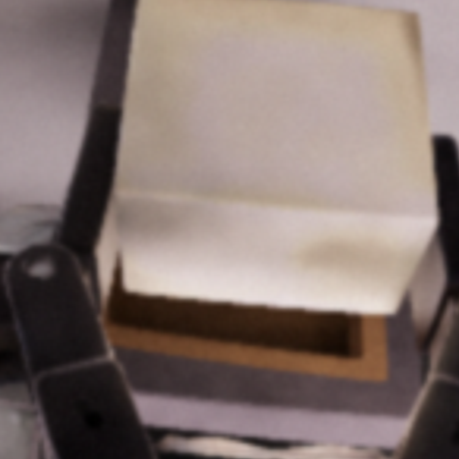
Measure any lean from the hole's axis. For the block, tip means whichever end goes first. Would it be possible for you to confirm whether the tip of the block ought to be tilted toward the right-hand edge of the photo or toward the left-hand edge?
It ought to be tilted toward the left-hand edge.

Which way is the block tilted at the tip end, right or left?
Right

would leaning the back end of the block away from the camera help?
yes

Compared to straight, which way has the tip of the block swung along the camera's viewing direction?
Away from the camera

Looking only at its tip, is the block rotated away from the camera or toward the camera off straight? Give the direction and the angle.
Away from the camera, 5°

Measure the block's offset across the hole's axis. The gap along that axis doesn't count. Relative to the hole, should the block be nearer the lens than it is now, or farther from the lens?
Farther

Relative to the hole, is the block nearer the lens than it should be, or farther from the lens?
Nearer
